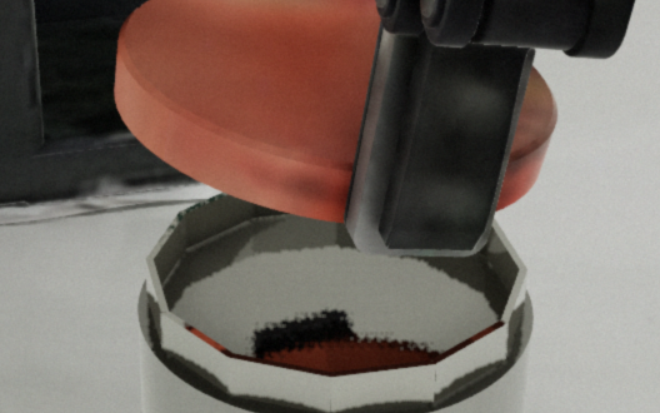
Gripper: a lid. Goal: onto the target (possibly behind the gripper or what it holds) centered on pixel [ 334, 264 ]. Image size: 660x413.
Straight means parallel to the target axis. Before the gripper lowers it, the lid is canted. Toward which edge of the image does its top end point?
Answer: Right

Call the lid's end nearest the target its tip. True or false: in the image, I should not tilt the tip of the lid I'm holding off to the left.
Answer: True

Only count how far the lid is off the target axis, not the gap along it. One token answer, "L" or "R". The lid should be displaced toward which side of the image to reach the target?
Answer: R

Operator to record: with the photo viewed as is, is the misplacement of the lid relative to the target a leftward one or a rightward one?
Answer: Leftward

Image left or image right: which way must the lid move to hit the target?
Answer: Image right

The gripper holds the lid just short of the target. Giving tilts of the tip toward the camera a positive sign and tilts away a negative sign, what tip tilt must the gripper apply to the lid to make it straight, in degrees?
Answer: -2°

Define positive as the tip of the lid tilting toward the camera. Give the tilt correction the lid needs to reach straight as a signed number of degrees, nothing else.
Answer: -2

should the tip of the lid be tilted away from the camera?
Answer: yes

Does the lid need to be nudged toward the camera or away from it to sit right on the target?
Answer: Toward it

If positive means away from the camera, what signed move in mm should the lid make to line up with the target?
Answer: -2.5 mm

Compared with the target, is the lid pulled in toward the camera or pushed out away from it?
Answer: Pushed out
